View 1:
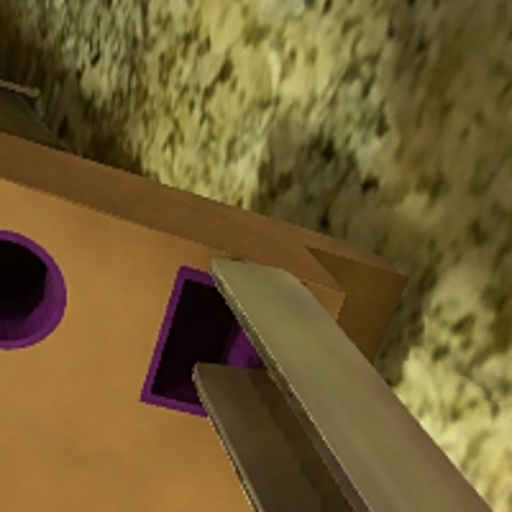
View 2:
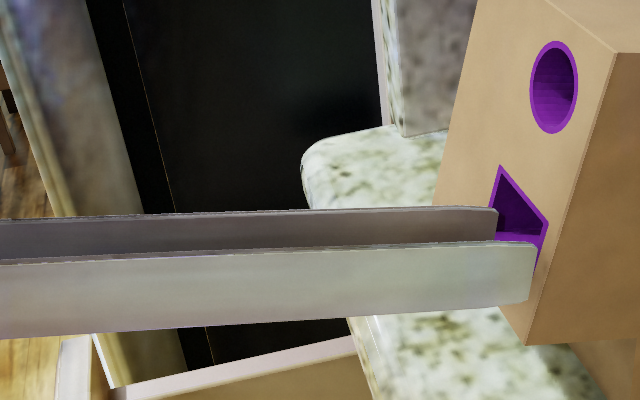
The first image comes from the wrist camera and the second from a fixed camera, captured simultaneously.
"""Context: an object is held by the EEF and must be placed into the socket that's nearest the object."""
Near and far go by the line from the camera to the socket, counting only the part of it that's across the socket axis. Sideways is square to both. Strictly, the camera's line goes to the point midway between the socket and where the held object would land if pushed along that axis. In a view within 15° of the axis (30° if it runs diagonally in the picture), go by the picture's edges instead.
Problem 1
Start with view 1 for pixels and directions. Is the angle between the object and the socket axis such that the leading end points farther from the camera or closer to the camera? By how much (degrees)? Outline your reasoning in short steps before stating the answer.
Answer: If it were straight, the object would be seen about 24° from end-on
It's seen about 24° from end-on
Its rear end leans 24 - 24 = 0°
So: 0°
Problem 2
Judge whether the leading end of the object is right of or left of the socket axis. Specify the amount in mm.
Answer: Right, 7.9 mm
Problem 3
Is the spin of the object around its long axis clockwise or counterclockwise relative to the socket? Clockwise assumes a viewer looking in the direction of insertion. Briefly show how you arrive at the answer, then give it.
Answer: Across its leading end, its midline runs from [200, 316] to [276, 327]
Matched to the socket, that would run from [201, 310] to [274, 332]
So it's rolled about 8° counterclockwise
So: Counterclockwise
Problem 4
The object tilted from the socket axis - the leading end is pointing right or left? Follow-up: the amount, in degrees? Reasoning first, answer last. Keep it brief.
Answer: Leading end at [239, 321]
50 mm back along its center line: [308, 430]
If it were straight, that would be at [307, 431]
The difference has a component of 1.5 px right
At about 5.94 px/mm, that's 1.5 / 5.94 = 0.3 mm
Its rear end leans asin(0.3 / 50) = 0° that way
So: 0°
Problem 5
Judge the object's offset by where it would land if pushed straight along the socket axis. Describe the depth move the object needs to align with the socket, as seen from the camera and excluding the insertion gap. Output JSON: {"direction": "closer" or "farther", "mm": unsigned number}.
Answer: {"direction": "farther", "mm": 4.4}
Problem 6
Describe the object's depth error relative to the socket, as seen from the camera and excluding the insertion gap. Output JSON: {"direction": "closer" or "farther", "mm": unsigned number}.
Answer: {"direction": "closer", "mm": 4.4}
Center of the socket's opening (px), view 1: [211, 350]
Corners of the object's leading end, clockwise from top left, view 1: [209, 255], [288, 269], [265, 381], [191, 373]
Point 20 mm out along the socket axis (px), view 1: [233, 389]
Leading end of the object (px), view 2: [510, 253]
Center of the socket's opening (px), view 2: [512, 227]
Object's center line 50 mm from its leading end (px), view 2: [330, 261]
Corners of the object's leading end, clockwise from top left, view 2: [495, 206], [538, 245], [527, 302], [485, 259]
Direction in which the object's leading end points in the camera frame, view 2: [0.96, -0.03, 0.28]
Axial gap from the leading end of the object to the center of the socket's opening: 4.1 mm
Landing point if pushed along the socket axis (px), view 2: [524, 252]
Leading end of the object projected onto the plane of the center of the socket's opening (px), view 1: [234, 314]
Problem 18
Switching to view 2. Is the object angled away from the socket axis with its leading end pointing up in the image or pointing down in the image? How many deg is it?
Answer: 0°
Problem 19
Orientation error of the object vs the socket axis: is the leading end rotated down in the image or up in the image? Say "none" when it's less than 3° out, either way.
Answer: none
